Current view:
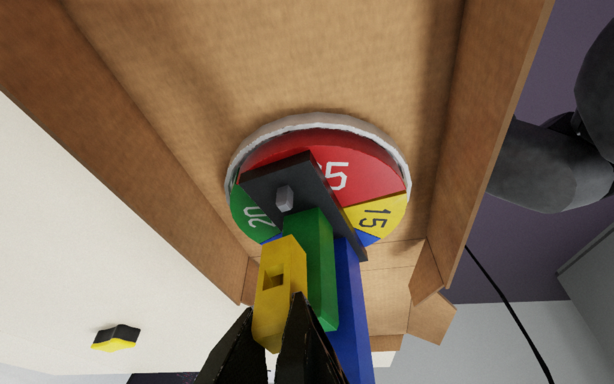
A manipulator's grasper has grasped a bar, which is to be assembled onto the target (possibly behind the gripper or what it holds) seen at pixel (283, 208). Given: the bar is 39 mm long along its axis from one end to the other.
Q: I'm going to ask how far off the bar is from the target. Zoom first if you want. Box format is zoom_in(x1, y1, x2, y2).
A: zoom_in(190, 160, 350, 320)
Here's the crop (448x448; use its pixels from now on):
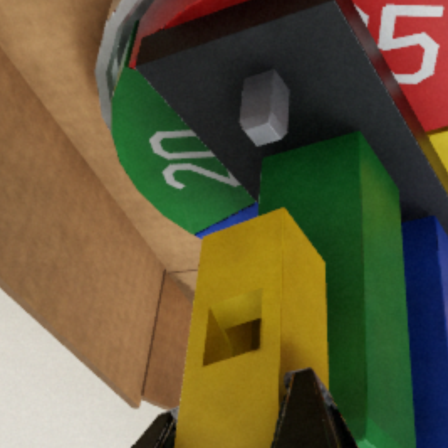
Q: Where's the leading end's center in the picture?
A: (264, 249)
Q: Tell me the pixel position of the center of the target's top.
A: (262, 135)
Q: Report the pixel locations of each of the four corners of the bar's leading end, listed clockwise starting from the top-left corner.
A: (201, 235), (284, 205), (325, 262), (247, 288)
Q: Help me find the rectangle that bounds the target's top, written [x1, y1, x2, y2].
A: [240, 121, 284, 149]
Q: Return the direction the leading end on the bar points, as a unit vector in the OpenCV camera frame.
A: [-0.02, -0.61, 0.80]
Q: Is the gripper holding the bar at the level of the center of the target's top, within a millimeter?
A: No
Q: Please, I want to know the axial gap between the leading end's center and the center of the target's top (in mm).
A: 23.6
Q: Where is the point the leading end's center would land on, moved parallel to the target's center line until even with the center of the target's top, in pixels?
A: (273, 129)
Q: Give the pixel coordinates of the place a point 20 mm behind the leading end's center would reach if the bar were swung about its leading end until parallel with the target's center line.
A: (255, 379)
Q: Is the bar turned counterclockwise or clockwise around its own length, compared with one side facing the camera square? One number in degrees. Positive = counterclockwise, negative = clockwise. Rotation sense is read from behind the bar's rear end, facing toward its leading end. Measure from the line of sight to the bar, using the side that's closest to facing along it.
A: 30
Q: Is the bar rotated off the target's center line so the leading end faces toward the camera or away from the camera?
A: Away
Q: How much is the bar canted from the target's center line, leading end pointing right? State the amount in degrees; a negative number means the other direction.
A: -1
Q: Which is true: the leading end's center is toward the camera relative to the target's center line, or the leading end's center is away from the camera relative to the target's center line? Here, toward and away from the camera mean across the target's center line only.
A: Toward
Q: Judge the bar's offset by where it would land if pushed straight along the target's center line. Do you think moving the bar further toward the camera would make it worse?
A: Yes
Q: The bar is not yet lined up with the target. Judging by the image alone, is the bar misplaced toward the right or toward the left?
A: Toward the right
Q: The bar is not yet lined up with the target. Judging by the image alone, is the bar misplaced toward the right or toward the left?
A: Toward the right
